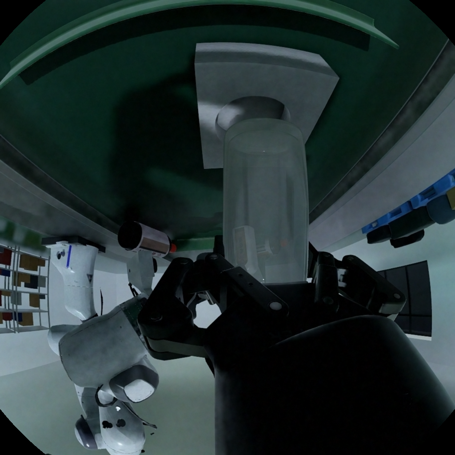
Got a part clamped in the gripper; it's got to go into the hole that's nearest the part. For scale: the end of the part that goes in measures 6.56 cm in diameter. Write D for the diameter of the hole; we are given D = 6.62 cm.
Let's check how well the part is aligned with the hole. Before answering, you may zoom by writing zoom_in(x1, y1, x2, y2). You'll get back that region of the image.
zoom_in(170, 30, 430, 290)
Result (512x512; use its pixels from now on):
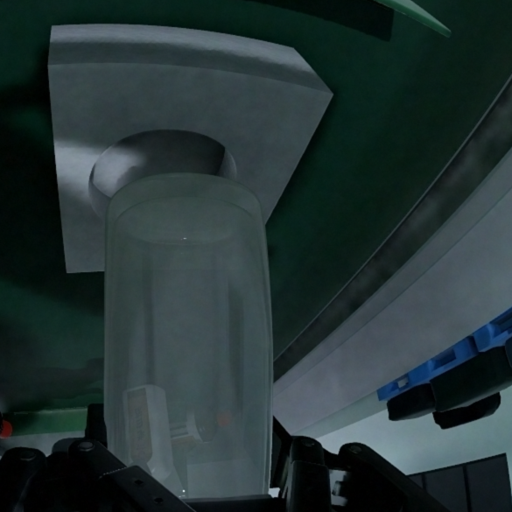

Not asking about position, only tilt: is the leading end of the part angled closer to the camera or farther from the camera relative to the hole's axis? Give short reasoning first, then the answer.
If it were straight, the part would be seen about 48° from end-on
It's seen about 64° from end-on
Its tail end leans 64 - 48 = 16° farther from the camera, so its leading end points closer to the camera
Answer: closer

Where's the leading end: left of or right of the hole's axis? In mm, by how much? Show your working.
Leading end at (183, 207), hole at (163, 187)
Gap along the axis ≈ 14.4 mm
Pushed straight in, it lands at (177, 185)
Its miss has a component of 14.4 px right
Scale that way ≈ 2.24 px/mm
Offset = 14.4 / 2.24 = 6.4 mm
Answer: right, 6.4 mm

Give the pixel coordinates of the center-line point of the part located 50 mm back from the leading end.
(187, 322)

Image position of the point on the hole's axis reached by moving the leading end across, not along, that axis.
(168, 210)

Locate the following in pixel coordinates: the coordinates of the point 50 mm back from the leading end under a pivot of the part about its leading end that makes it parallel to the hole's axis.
(205, 309)
